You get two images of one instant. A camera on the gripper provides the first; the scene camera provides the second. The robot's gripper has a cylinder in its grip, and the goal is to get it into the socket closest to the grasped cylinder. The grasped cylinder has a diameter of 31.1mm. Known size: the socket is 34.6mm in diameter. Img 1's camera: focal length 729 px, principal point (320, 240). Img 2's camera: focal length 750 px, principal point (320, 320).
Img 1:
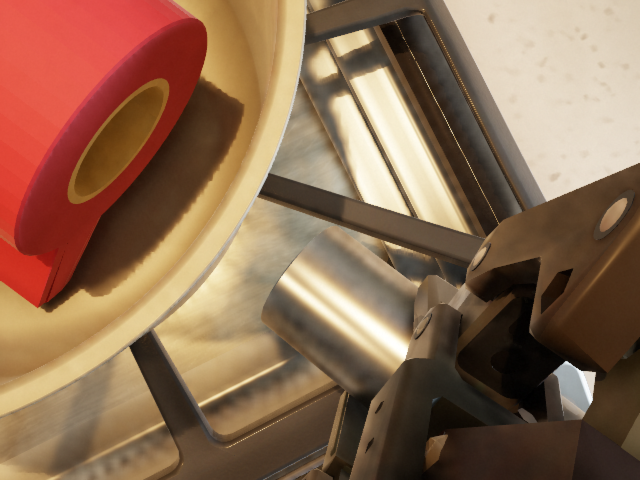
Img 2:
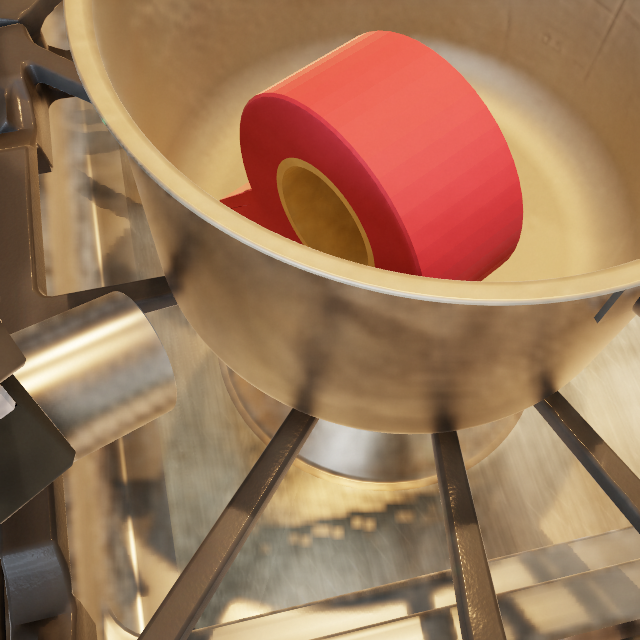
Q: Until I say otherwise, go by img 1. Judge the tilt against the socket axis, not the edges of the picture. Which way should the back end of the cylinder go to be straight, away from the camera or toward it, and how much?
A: Away from the camera, 14.2 degrees.

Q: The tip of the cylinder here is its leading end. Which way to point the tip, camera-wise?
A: Toward the camera.

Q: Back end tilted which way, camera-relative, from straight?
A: Toward the camera.
